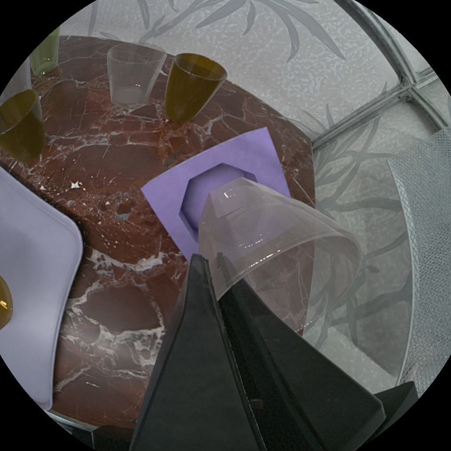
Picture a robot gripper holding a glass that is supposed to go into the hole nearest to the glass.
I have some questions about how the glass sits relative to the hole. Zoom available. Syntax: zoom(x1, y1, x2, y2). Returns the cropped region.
zoom(80, 90, 350, 360)
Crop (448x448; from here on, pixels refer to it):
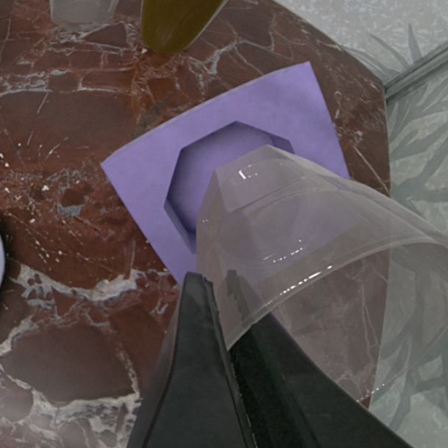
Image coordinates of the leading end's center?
[263, 208]
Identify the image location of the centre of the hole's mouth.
[239, 197]
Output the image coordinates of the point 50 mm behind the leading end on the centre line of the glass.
[302, 272]
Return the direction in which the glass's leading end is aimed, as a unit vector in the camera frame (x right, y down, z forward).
[-0.23, -0.51, 0.83]
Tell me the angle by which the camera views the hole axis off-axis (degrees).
22°
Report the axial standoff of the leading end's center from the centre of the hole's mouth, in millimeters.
5.3 mm
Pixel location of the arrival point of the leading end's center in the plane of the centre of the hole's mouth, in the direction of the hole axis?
[259, 205]
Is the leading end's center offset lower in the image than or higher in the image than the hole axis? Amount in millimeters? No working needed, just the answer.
lower, 4.9 mm
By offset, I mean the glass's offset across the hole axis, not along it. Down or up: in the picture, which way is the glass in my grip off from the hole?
down
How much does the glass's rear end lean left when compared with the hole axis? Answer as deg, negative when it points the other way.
2
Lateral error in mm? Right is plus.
10.5 mm
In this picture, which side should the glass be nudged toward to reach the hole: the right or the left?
It should be nudged toward the left.
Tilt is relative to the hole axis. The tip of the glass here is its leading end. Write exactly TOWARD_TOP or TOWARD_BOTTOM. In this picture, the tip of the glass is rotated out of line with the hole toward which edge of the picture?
TOWARD_TOP
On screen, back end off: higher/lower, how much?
Lower, 9°
